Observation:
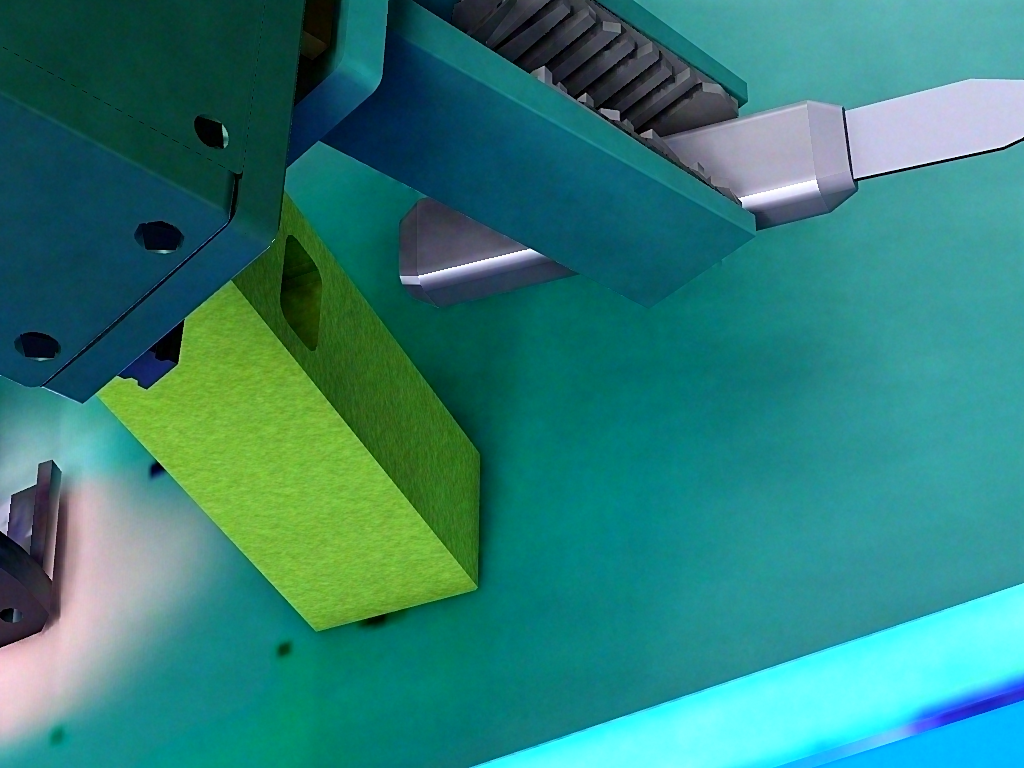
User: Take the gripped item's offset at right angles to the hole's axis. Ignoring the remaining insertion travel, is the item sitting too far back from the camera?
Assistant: No.

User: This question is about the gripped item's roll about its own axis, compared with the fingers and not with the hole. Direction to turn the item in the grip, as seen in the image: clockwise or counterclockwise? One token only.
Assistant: clockwise

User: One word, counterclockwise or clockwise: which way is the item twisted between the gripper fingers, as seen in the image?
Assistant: counterclockwise

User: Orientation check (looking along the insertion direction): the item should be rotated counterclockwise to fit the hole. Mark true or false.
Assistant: False

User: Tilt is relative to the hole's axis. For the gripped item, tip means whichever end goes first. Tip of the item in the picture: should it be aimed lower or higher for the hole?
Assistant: lower
